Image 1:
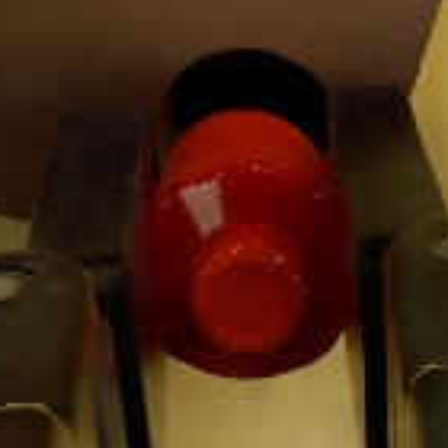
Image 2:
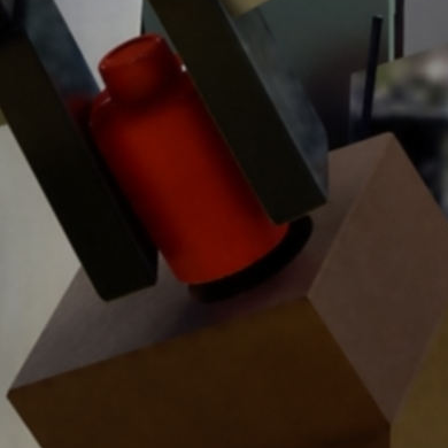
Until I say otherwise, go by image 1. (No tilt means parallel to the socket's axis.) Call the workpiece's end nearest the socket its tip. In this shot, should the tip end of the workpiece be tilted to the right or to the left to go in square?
It should be tilted to the right.

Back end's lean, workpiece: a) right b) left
a

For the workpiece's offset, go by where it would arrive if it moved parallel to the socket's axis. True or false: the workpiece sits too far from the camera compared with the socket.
True

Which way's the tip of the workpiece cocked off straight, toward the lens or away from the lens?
Away

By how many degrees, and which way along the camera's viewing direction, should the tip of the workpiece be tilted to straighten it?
4° toward the camera

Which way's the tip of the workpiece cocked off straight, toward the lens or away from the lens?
Away
